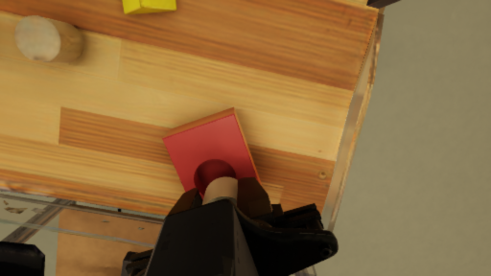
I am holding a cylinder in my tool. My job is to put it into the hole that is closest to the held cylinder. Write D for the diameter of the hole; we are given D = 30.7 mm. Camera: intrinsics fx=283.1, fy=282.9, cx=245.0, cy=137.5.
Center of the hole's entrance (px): (215, 179)
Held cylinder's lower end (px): (226, 196)
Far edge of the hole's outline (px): (213, 198)
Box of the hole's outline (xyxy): [193, 159, 236, 198]
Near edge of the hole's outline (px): (217, 159)
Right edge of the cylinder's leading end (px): (247, 198)
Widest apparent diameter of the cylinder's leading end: 42 px
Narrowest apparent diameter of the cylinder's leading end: 39 px
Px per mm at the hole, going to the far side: 1.3
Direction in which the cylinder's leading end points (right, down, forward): [-0.03, -0.24, 0.97]
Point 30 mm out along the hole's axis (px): (212, 198)
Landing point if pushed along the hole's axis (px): (226, 185)
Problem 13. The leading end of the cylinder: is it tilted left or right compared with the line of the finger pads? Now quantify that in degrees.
Hard to tell from this view: somewhere between 16° left and 47° right. I'd look again from closer, or from another side.
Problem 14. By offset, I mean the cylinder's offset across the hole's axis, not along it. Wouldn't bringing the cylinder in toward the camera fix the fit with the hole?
Yes
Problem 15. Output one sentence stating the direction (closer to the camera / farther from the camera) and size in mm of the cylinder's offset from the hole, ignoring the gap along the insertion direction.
The cylinder is 3.8 mm farther from the camera.
